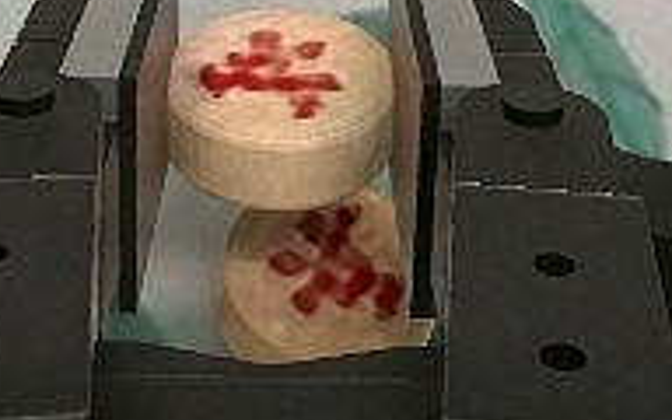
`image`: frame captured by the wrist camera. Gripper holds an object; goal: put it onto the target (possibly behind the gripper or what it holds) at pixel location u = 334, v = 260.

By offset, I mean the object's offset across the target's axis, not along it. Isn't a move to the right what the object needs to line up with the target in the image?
Yes
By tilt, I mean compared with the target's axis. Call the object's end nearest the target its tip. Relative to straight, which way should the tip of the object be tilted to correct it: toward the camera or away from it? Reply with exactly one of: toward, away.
away
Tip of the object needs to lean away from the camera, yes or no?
Yes
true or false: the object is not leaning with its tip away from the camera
true
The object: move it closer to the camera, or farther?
Closer
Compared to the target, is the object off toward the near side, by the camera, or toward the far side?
Toward the far side, 2 mm.
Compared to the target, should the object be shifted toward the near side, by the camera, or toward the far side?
Toward the near side, 2 mm.
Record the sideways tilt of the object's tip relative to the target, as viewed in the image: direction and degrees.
Right, 8.2°
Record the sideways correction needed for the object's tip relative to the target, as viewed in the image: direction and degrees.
Left, 8.2°
